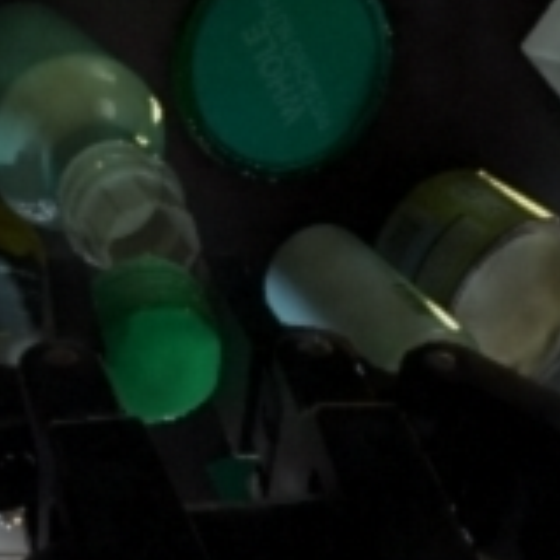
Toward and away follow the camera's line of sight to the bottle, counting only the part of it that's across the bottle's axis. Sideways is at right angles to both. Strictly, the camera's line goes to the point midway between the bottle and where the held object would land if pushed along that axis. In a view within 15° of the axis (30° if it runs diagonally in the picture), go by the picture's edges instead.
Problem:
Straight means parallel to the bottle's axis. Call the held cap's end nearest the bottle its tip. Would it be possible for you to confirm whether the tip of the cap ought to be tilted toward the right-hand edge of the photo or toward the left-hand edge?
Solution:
It ought to be tilted toward the left-hand edge.
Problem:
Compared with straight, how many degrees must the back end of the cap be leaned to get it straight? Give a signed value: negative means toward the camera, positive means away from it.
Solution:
+6°
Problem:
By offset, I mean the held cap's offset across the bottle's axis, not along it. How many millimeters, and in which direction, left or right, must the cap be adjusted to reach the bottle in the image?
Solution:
8.3 mm, right
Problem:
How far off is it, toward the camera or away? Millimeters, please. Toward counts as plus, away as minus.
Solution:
-8.5 mm
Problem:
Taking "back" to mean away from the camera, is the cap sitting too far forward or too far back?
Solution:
too far back
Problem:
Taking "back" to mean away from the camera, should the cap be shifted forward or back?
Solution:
forward
